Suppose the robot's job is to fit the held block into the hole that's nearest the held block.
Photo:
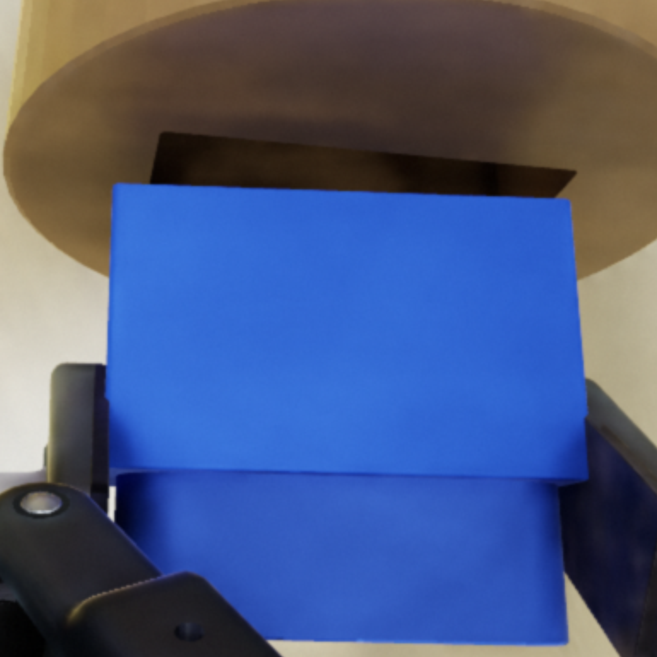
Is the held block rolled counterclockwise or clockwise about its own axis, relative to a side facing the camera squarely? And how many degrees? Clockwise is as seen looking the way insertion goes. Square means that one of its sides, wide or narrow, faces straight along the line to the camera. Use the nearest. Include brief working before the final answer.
Across its leading end, its midline runs from [112, 217] to [533, 231]
Square to the camera, that would run from [115, 228] to [543, 219]
So it's rolled about 10° clockwise
So: 10 degrees clockwise
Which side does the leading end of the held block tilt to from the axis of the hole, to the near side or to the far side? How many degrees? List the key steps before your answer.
If it were straight, the held block would be seen about 64° from end-on
It's seen about 73° from end-on
Its tail end leans 73 - 64 = 9° to the far side, so its leading end points to the near side
So: 9 degrees to the near side
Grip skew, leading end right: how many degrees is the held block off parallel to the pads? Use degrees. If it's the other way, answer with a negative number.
0
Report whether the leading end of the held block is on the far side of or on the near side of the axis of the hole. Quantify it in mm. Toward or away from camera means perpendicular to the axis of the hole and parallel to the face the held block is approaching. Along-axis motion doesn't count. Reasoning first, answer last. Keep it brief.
Leading end at [324, 224], hole at [346, 199]
Gap along the axis ≈ 10.2 mm
Pushed straight in, it lands at [323, 164]
Its miss has a component of 35.4 px to the near side
Scale that way ≈ 2.98 px/mm
Offset = 35.4 / 2.98 = 11.9 mm
So: 11.9 mm to the near side
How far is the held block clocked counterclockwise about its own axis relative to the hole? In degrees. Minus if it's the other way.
3
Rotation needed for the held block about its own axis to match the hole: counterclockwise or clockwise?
Clockwise
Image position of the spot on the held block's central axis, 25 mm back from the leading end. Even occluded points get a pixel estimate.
[327, 390]
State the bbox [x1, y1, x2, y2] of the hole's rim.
[141, 130, 579, 256]
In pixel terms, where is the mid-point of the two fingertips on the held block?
[319, 423]
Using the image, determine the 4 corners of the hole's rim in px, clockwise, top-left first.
[160, 130], [579, 170], [502, 256], [141, 223]
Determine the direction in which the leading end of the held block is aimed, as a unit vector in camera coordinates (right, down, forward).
[0.02, -0.96, 0.29]
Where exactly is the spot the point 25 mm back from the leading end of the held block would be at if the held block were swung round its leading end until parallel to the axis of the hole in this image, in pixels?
[326, 384]
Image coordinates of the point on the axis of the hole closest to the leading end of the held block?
[347, 256]
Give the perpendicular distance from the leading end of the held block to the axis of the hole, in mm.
12.4
